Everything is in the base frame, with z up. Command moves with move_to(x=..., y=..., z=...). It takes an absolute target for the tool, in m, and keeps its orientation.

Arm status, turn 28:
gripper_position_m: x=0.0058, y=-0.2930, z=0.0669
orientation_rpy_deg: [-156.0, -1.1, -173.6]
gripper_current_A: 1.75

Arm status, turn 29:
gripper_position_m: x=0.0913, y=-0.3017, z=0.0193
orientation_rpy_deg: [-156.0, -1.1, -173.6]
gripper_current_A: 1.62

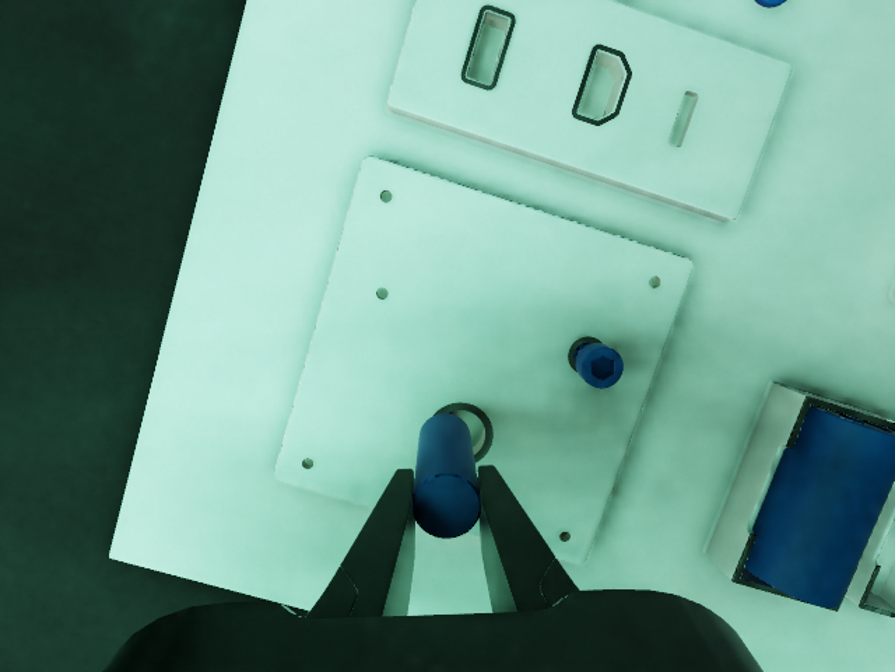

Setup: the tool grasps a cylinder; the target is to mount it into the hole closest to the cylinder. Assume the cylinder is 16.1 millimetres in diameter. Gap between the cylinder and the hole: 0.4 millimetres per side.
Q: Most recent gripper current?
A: 1.62 A
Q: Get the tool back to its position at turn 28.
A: move_to(x=0.0058, y=-0.2930, z=0.0669)
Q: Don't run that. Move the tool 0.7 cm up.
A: move_to(x=0.0913, y=-0.3017, z=0.0263)
